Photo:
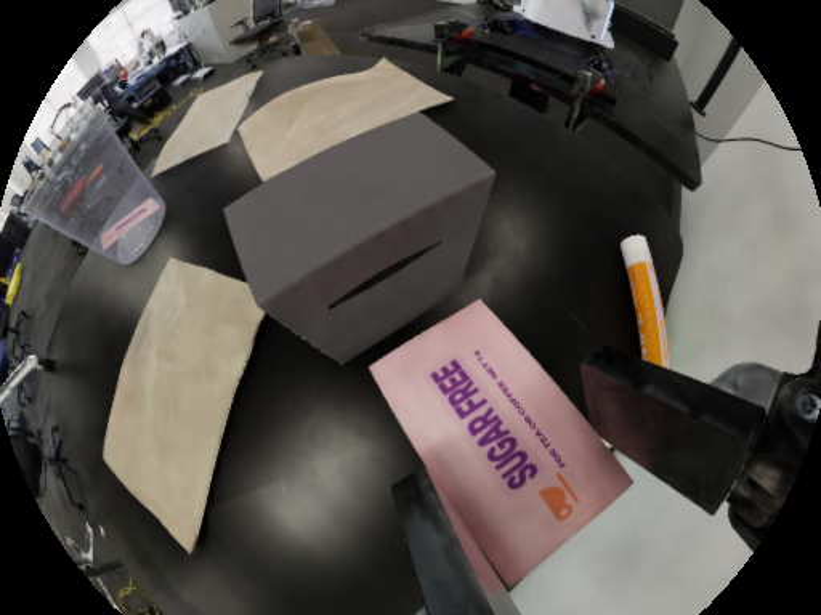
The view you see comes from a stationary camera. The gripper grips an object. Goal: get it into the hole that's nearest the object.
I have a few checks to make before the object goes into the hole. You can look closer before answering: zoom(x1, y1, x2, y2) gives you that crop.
zoom(190, 160, 640, 610)
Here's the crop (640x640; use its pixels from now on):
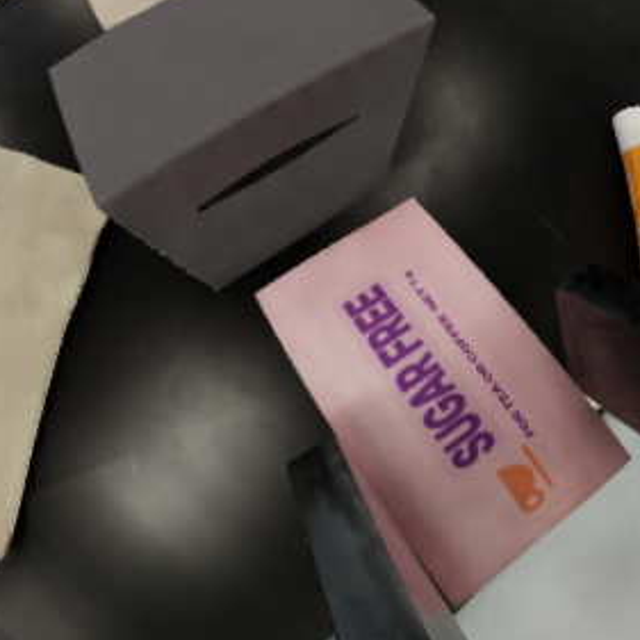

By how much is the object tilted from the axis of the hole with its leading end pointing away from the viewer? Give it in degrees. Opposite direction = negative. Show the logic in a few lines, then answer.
If it were straight, the object would be seen about 79° from end-on
It's seen about 60° from end-on
Its tail end leans 79 - 60 = 19° toward the viewer, so its leading end points away from the viewer
=> 19
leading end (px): (336, 242)
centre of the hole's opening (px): (281, 160)
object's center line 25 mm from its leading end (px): (416, 353)
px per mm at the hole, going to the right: 5.1
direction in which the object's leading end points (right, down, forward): [-0.48, -0.66, 0.58]

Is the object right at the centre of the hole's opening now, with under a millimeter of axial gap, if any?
no
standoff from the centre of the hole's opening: 19.8 mm
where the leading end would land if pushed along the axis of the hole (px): (278, 162)
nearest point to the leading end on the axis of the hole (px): (339, 240)
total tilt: 18°
